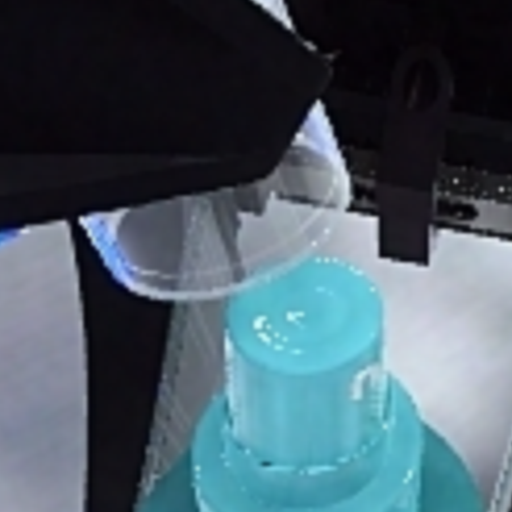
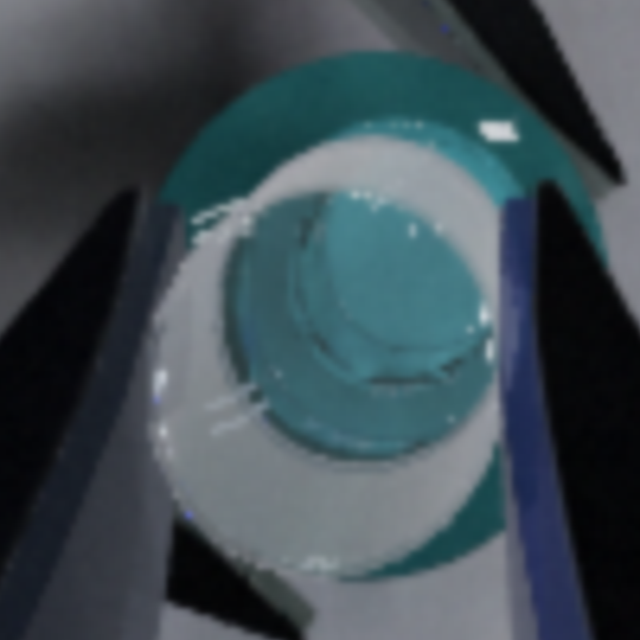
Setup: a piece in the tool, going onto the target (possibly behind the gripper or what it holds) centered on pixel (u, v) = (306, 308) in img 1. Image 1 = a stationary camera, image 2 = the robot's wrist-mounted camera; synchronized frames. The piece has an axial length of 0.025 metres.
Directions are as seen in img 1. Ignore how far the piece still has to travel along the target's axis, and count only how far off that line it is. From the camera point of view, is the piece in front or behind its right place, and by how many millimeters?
Behind, 3 mm
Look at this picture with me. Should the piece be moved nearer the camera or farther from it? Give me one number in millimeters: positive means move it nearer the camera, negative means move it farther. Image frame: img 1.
+3 mm
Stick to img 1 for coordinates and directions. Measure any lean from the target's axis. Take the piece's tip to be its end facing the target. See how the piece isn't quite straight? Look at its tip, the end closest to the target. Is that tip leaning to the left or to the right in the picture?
Right
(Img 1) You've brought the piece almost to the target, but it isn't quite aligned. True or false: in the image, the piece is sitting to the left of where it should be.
True
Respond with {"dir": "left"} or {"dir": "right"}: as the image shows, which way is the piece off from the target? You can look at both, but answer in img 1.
{"dir": "left"}
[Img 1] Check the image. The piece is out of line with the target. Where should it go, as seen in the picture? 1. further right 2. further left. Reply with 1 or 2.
1
